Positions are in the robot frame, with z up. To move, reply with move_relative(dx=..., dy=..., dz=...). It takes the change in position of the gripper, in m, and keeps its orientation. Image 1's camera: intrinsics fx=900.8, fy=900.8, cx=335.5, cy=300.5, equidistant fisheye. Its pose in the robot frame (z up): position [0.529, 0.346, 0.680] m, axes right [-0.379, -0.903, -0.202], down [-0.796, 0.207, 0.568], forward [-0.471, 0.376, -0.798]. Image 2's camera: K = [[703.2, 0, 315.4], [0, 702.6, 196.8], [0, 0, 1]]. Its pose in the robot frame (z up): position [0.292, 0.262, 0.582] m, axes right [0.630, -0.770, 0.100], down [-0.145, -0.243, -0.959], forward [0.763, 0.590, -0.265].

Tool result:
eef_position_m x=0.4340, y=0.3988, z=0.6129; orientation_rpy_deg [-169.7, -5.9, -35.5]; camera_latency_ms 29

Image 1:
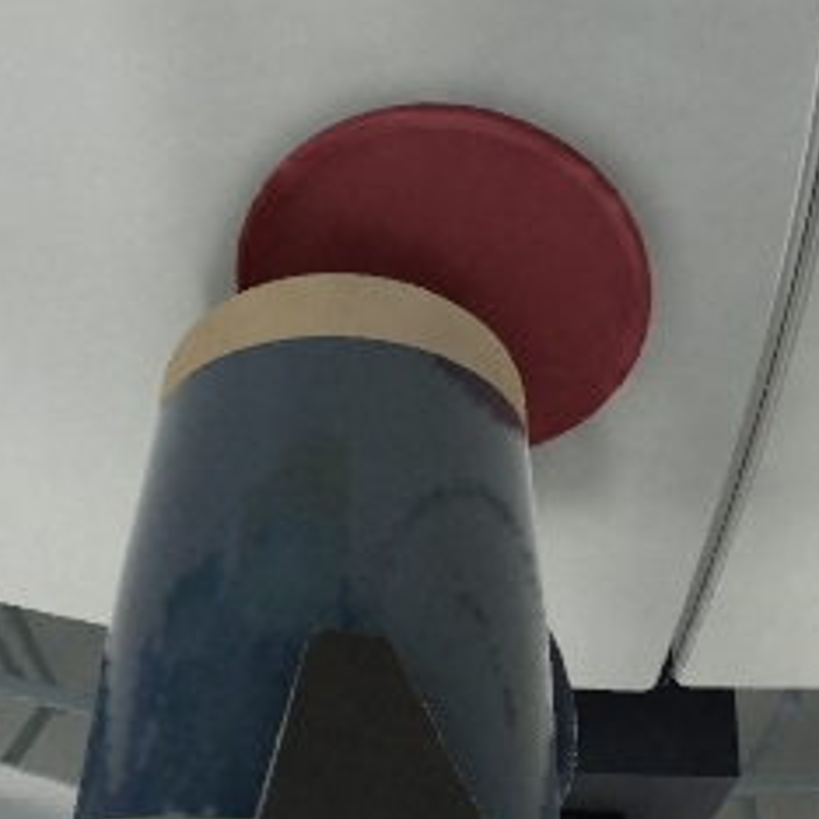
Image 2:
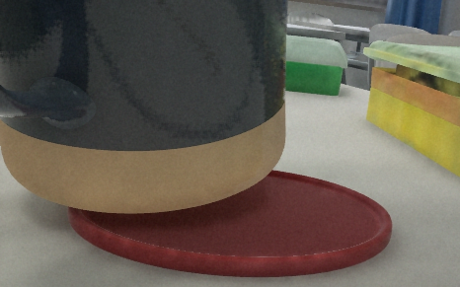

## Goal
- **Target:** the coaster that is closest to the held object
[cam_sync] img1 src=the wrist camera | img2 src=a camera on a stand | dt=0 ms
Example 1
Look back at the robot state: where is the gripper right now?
x=0.4340, y=0.3988, z=0.6129
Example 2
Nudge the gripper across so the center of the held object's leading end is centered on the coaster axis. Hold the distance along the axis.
move_relative(dx=0.0108, dy=-0.0247, dz=0.0000)
